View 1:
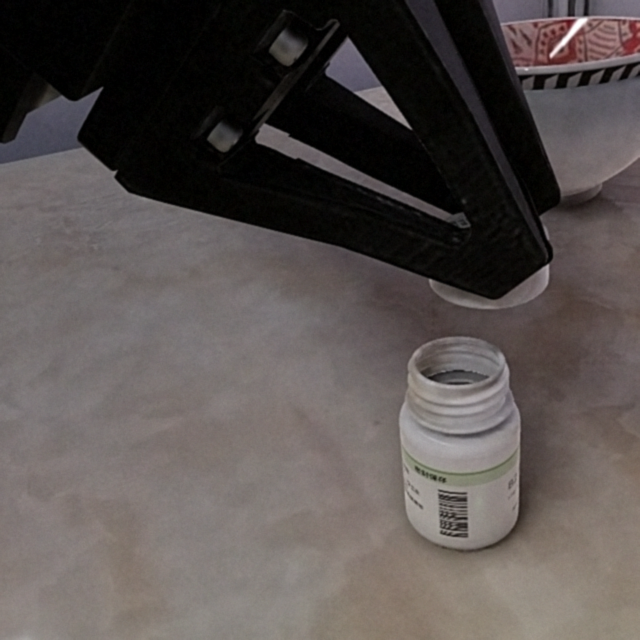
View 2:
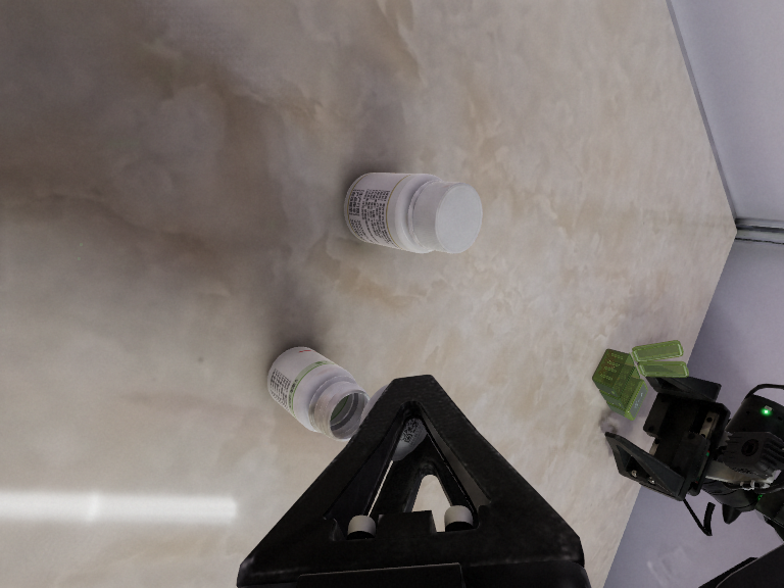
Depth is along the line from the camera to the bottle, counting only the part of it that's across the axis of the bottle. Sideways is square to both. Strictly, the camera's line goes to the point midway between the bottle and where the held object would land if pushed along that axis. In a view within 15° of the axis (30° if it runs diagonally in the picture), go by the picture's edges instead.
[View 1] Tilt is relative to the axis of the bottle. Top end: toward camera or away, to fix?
away
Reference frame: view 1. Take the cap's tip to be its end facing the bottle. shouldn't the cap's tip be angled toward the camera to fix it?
yes
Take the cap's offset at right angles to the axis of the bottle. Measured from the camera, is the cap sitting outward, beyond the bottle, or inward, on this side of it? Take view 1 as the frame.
Outward
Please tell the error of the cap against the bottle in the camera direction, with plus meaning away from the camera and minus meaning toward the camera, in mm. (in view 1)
+6 mm
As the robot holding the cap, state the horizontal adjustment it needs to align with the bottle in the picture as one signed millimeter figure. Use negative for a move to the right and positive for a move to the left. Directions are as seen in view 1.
+7 mm
